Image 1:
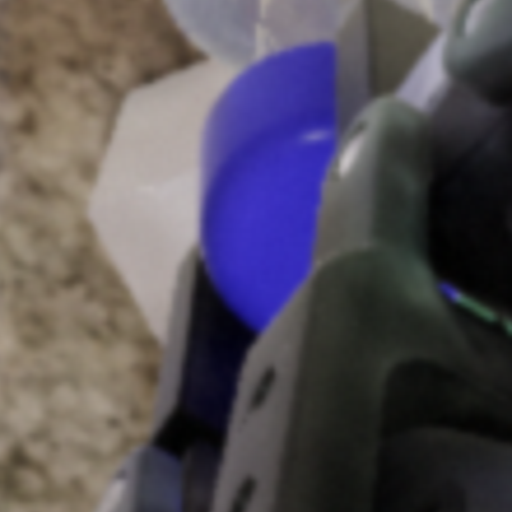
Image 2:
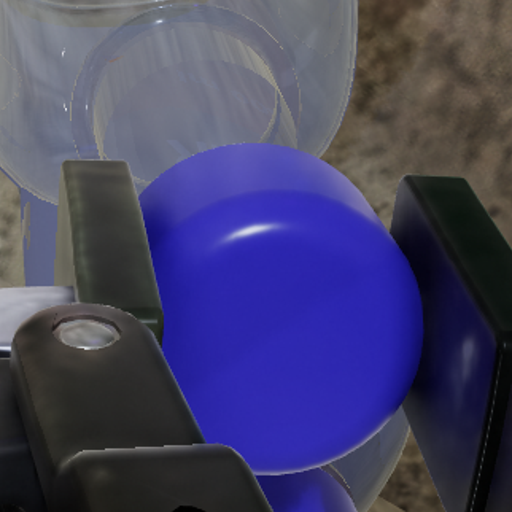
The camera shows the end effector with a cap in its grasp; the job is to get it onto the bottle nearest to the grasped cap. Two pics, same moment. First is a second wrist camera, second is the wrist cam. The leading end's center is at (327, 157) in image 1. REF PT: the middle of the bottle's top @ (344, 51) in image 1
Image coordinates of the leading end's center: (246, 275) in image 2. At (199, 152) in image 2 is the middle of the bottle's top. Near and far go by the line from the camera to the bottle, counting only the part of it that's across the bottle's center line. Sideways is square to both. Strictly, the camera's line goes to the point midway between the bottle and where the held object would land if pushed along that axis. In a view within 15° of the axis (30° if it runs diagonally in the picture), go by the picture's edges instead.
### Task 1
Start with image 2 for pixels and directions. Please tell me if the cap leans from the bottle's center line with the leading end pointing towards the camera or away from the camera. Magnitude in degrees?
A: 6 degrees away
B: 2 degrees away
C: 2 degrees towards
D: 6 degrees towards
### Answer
A
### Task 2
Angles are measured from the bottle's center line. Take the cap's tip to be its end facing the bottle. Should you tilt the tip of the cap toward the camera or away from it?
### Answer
toward
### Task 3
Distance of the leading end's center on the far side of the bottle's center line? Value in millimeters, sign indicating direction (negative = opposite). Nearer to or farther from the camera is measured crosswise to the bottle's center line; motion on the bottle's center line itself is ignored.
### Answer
1.9
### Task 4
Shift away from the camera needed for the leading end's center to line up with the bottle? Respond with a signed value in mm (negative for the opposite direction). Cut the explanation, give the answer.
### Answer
-1.9
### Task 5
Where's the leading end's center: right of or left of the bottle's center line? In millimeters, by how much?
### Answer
right, 0.5 mm
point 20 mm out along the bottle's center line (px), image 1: (344, 114)
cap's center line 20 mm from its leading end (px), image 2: (279, 350)
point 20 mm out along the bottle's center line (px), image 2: (222, 219)
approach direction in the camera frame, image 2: [-0.01, -0.35, 0.94]
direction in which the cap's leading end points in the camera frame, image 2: [-0.01, -0.25, 0.97]
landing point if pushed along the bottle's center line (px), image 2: (207, 163)
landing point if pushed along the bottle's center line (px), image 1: (330, 53)
